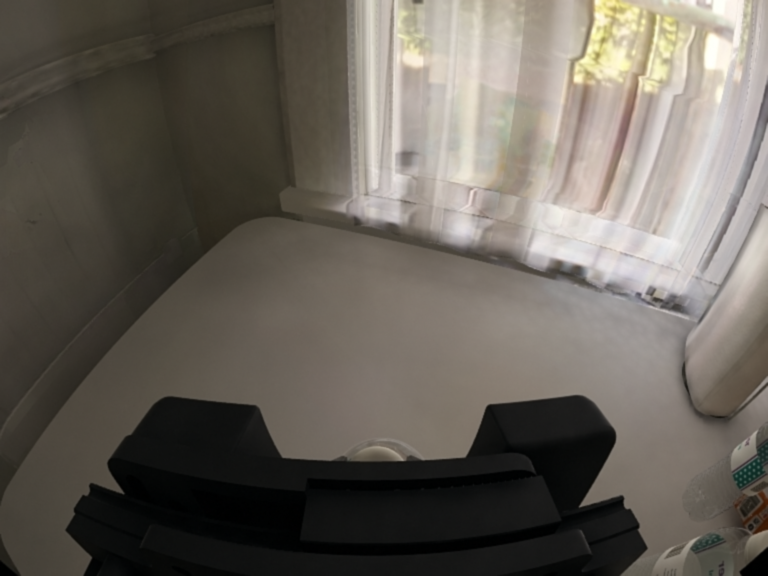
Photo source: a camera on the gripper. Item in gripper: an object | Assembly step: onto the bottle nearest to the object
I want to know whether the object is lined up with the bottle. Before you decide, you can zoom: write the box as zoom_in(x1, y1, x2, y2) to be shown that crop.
zoom_in(320, 390, 460, 530)
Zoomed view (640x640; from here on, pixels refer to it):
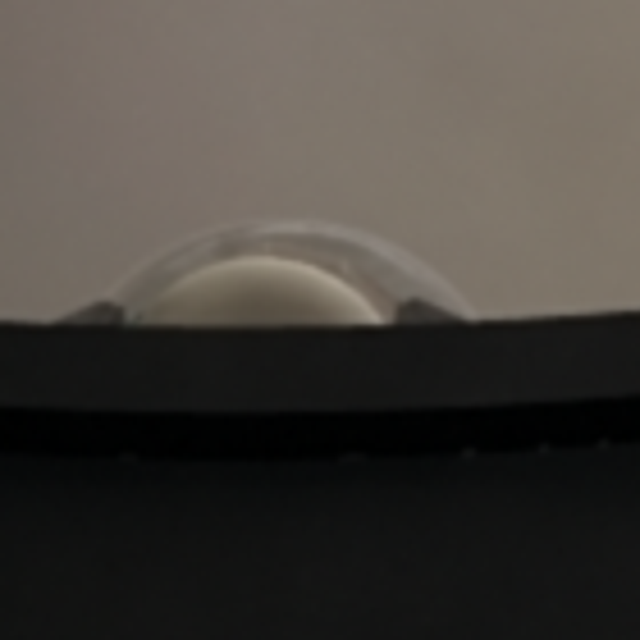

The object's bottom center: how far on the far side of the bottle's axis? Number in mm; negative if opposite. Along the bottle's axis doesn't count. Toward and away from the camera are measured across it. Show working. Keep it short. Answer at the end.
Bottom at (260, 392), bottle at (282, 333)
Gap along the axis ≈ 8.4 mm
Pushed straight on, it lands at (261, 416)
Its miss has a component of 82.0 px toward the camera
Scale that way ≈ 8.5 px/mm
Offset = 82.0 / 8.5 = 9.6 mm
=> -9.6

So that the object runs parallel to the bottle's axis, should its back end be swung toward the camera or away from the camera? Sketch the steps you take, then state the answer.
Bottom at (260, 392)
10 mm back along its center line: (260, 401)
If it were straight, that would be at (258, 361)
The difference has a component of 37.3 px toward the camera
At about 9.54 px/mm, that's 37.3 / 9.54 = 3.9 mm
Its back end leans asin(3.9 / 10) = 23° that way, so its bottom points away from the camera
=> away
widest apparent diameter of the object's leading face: 283 px
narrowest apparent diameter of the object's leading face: 267 px
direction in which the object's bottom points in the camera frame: [-0.02, 0.44, 0.90]
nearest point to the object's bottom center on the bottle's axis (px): (282, 307)
